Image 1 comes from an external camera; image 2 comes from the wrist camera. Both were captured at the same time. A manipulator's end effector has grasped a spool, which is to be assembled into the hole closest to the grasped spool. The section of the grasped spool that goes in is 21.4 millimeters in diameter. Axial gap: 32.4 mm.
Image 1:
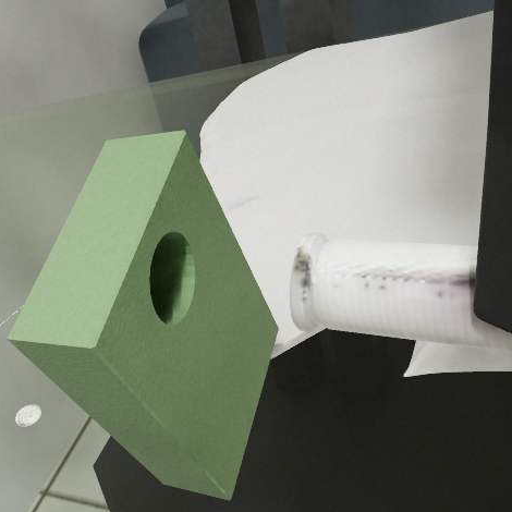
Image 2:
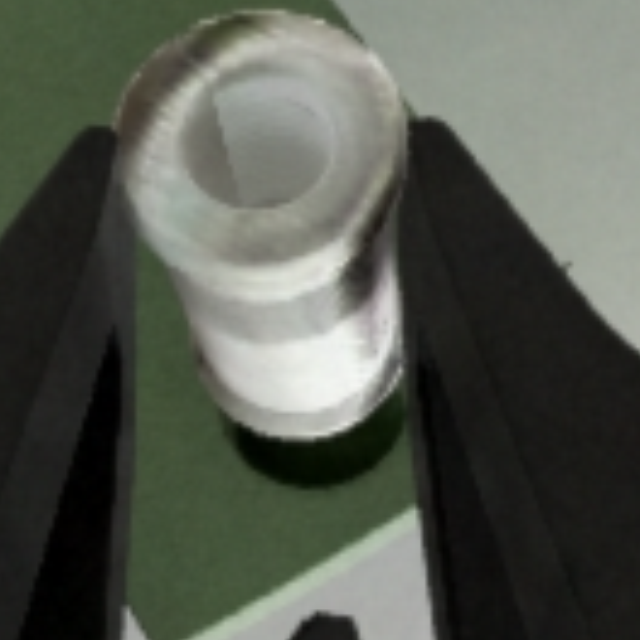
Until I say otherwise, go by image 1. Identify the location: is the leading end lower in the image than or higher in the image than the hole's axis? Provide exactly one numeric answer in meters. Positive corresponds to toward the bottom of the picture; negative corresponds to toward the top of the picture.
0.0000
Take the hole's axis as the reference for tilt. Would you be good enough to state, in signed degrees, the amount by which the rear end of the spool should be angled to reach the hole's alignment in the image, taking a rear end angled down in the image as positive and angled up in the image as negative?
-3°
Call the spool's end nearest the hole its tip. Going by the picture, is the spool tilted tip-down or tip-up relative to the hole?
tip-up
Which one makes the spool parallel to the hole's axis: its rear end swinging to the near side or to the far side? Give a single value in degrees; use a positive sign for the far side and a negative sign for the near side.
-2
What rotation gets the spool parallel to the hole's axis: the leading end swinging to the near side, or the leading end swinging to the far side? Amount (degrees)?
2° to the far side
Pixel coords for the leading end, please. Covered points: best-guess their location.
[303, 281]
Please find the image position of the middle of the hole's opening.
[173, 278]
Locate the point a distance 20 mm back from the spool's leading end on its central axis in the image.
[404, 289]
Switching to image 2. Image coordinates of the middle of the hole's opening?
[312, 396]
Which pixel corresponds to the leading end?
[300, 338]
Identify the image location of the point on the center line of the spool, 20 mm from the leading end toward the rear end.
[283, 275]
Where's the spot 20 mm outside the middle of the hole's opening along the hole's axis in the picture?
[302, 362]
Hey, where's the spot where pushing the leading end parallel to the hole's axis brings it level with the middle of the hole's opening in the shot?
[316, 397]
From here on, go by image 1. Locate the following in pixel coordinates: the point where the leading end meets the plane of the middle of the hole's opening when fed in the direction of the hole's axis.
[172, 278]
